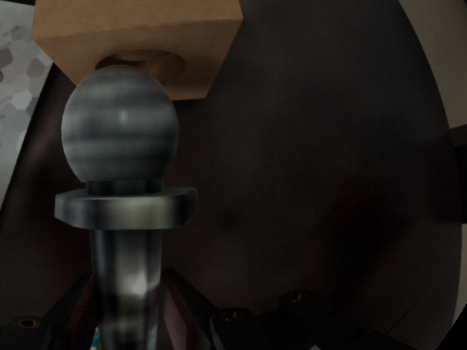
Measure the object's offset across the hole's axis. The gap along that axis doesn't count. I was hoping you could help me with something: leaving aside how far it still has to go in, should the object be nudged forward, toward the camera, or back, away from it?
back
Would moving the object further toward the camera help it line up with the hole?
No
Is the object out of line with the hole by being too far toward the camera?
Yes
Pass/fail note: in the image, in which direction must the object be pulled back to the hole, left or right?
Right
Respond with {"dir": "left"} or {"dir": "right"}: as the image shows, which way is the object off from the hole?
{"dir": "left"}
